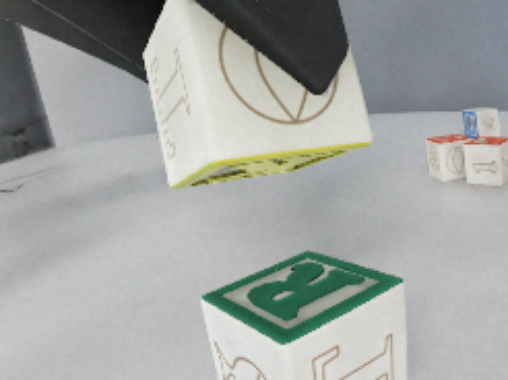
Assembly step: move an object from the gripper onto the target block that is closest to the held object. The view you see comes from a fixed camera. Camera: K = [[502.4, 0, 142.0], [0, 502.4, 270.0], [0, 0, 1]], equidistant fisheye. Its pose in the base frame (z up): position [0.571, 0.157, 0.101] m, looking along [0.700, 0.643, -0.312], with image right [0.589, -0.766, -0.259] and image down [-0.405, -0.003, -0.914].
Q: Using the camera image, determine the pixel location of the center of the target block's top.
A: [298, 286]

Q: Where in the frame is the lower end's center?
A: [265, 168]

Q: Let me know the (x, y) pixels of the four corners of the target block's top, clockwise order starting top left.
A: [196, 295], [308, 247], [407, 277], [282, 344]

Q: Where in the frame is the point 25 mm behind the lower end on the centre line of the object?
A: [235, 41]

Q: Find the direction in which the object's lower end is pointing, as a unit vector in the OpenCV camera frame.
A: [0.19, 0.98, 0.06]

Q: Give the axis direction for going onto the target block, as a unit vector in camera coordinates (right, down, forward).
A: [0.26, 0.91, 0.31]

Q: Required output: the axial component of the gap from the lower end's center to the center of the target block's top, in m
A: 0.0236 m

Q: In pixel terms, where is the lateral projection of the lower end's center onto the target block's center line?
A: [276, 167]

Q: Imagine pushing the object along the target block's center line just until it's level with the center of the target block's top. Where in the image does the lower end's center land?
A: [287, 286]

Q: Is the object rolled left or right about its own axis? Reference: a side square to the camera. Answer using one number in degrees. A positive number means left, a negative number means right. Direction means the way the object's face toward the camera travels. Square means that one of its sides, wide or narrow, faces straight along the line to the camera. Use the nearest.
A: -25

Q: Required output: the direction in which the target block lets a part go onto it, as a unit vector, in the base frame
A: [0.00, 0.00, -1.00]

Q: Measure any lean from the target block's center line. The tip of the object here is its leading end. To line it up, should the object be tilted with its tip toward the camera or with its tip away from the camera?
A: Tilt it 16° with its tip away from the camera.

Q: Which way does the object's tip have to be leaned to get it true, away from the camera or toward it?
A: Away

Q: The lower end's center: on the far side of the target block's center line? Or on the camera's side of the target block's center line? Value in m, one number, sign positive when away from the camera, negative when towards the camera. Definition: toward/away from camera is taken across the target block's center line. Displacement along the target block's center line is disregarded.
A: +0.0010

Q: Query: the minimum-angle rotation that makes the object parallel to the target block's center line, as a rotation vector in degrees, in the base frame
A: [6, -14, 0]

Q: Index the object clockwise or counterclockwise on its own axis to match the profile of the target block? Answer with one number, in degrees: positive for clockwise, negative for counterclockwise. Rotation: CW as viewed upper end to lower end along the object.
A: -8

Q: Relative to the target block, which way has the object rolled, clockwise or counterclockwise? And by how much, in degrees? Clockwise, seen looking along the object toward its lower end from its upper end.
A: clockwise, 8°

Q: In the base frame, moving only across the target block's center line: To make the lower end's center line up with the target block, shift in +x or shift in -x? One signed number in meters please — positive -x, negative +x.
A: 0.0000

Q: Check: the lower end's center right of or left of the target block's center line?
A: left

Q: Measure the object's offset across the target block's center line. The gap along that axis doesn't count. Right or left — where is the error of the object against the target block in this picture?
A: Left
